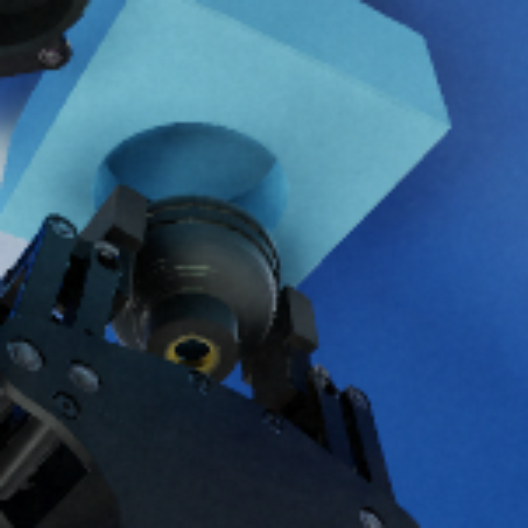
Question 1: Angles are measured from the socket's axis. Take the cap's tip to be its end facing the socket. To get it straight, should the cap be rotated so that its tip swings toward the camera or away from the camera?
Toward the camera

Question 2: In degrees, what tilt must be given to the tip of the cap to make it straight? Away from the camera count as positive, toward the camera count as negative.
-15°

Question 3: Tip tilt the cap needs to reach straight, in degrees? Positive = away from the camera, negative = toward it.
-15°

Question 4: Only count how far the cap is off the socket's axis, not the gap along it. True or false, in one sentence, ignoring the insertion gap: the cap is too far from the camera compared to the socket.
True, it is too far from the camera.
